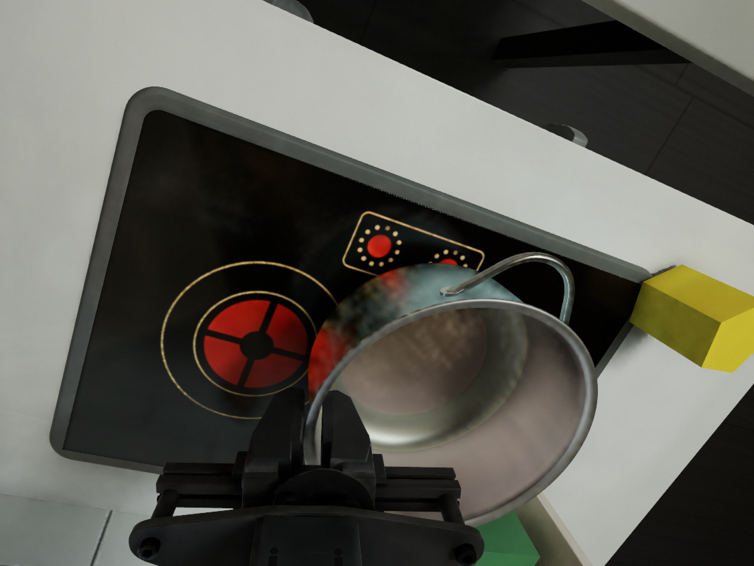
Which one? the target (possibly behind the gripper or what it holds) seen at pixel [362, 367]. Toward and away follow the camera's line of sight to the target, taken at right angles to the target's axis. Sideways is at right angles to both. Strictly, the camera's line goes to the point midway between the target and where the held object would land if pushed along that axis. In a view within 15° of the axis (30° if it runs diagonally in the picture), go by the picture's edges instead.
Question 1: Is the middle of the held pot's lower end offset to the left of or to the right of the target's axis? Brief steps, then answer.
Leading end at [414, 354], target at [362, 367]
Gap along the axis ≈ 5.5 mm
Pushed straight on, it lands at [410, 348]
Its miss has a component of 51.8 px to the right
Scale that way ≈ 1.91 px/mm
Offset = 51.8 / 1.91 = 27.1 mm
So: Right
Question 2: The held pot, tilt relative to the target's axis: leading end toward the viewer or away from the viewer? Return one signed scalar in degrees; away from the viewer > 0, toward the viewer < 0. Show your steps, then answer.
Leading end at [414, 354]
50 mm back along its center line: [451, 427]
If it were straight, that would be at [452, 426]
The difference has a component of 1.1 px away from the viewer
At about 1.81 px/mm, that's 1.1 / 1.81 = 0.6 mm
Its back end leans asin(0.6 / 50) = 1° that way, so its leading end points toward the viewer
So: -1
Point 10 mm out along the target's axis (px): [366, 379]
